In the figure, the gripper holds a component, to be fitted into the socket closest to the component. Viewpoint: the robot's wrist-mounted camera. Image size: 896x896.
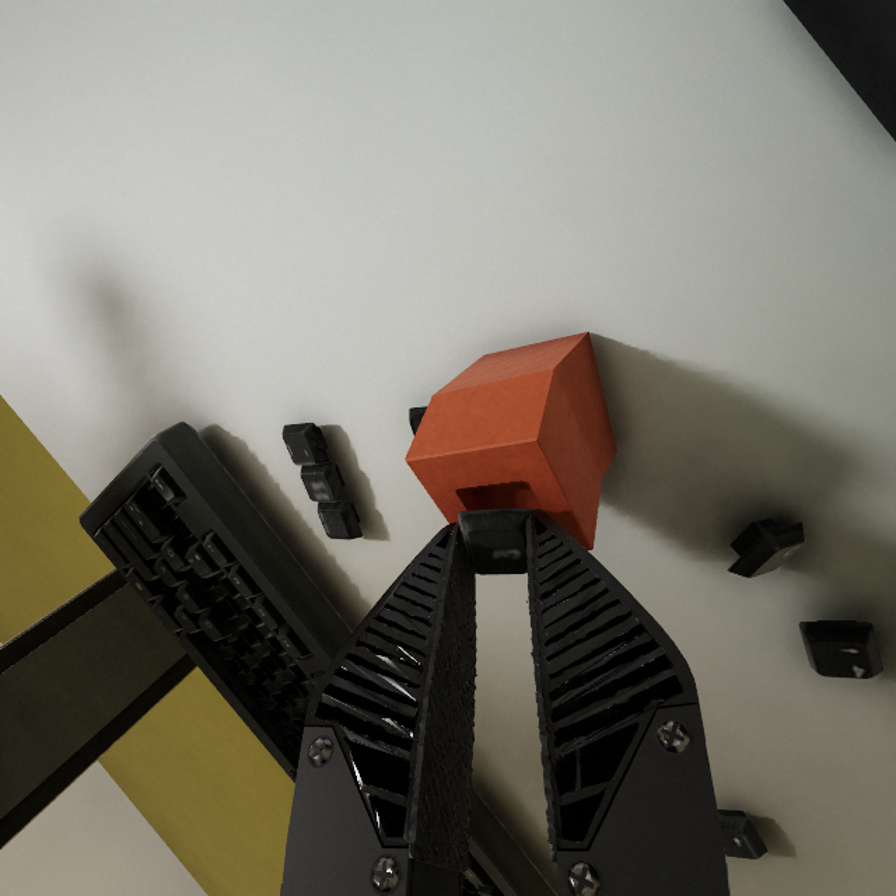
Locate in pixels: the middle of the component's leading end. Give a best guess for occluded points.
(501, 524)
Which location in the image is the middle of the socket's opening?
(504, 511)
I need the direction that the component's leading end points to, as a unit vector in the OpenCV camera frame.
[0.16, -0.53, 0.83]
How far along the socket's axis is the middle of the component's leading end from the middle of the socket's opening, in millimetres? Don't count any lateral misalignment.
4 mm
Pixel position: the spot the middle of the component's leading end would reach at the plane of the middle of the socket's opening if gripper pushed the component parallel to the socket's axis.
(504, 512)
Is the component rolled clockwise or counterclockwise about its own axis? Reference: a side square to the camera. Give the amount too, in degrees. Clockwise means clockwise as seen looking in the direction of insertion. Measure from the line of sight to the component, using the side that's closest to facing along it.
13° counterclockwise
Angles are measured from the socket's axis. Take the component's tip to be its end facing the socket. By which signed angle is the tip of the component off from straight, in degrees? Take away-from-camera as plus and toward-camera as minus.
+14°
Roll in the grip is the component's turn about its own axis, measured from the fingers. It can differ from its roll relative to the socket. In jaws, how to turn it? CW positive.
-9°
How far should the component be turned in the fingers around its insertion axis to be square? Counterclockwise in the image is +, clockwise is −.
9°
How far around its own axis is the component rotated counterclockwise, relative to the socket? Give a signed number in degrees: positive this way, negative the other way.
-14
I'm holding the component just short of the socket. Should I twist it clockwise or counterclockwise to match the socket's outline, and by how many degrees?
Counterclockwise, 14 degrees.
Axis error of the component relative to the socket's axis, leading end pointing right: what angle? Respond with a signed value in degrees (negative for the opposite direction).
-5
